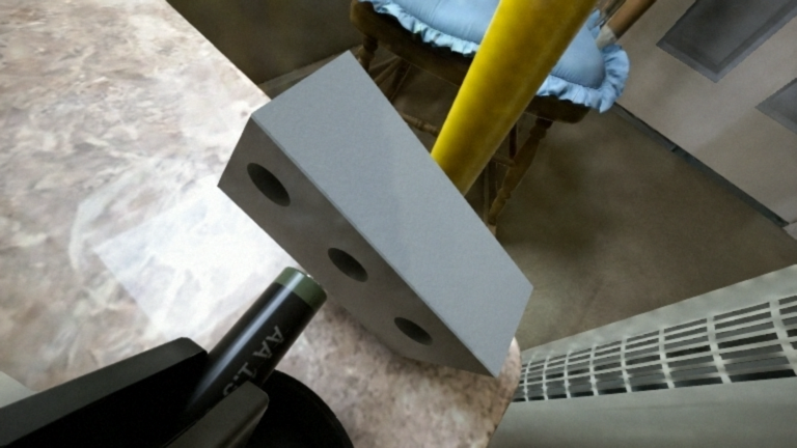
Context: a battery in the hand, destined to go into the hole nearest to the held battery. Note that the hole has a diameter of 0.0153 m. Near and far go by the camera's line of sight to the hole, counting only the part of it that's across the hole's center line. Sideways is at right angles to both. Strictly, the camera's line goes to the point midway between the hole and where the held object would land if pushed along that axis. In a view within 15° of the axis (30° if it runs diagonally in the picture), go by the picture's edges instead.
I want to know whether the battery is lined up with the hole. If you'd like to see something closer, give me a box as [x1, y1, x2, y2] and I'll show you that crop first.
[130, 100, 420, 390]
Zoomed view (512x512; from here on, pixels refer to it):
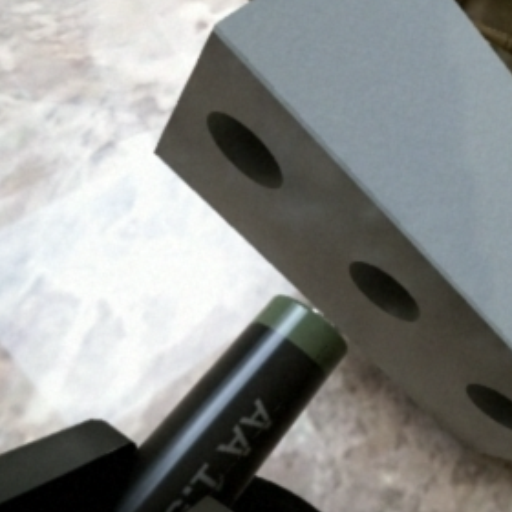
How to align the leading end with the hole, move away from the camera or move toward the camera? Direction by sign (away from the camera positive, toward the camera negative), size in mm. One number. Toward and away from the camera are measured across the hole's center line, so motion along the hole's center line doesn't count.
5.9
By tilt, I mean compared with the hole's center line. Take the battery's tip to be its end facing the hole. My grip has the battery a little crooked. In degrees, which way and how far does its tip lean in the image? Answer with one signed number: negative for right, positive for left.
1.6°
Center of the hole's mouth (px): (383, 292)
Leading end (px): (317, 317)
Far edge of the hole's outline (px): (373, 303)
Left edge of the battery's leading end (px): (280, 289)
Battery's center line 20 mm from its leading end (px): (223, 431)
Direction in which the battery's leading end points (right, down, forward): [0.51, -0.70, 0.51]
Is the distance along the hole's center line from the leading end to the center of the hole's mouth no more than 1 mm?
No
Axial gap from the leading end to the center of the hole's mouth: 12.3 mm
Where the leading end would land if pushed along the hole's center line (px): (366, 261)
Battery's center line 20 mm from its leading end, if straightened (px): (219, 428)
